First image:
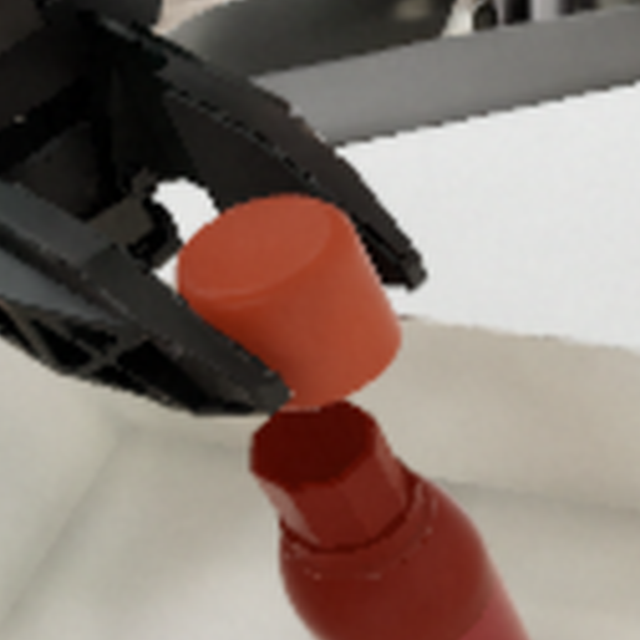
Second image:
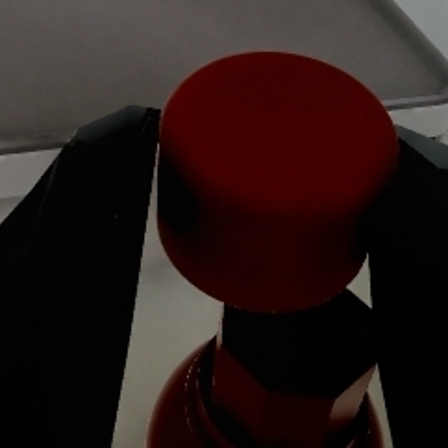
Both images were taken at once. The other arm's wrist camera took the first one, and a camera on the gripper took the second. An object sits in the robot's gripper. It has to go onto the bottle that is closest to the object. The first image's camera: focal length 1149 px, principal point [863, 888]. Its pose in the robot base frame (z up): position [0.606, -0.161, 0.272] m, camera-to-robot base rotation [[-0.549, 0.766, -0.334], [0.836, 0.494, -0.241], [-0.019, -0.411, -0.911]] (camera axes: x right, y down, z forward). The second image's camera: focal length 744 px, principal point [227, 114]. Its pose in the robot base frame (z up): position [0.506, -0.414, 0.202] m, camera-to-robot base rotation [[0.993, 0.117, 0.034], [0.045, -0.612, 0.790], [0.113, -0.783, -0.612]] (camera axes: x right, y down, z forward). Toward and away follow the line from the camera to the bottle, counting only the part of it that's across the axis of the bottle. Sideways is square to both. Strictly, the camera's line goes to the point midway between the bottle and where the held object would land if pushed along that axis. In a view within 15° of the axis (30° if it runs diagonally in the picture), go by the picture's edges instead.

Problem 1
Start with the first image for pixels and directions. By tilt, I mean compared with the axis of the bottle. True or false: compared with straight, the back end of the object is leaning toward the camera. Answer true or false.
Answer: false
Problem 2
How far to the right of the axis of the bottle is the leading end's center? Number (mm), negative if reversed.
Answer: 9
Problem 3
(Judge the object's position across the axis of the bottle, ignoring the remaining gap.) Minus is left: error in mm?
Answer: 9 mm
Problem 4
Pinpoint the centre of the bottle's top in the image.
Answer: [313, 443]
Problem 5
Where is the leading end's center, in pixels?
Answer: [320, 353]
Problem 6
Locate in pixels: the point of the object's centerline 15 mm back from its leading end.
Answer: [275, 273]
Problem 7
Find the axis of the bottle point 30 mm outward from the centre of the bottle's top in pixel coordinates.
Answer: [231, 306]
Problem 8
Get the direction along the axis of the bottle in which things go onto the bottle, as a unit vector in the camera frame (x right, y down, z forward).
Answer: [0.02, 0.41, 0.91]
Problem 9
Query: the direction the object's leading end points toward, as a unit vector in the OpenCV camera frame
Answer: [0.09, 0.48, 0.87]
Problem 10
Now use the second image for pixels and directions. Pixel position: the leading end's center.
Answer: [263, 220]
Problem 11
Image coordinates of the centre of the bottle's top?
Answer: [299, 324]
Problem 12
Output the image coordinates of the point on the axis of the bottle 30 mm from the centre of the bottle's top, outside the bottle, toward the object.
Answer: [340, 181]
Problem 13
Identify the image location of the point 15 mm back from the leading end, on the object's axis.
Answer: [276, 148]
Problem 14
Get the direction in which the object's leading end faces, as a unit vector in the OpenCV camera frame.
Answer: [-0.08, 0.72, 0.69]
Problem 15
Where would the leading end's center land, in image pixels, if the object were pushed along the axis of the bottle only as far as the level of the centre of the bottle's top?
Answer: [248, 295]
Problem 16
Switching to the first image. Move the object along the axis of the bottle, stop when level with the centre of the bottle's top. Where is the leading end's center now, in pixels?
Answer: [359, 426]
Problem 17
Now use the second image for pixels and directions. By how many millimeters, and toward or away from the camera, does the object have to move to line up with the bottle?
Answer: 3 mm toward the camera.
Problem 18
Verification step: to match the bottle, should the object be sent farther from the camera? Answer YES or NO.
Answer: NO
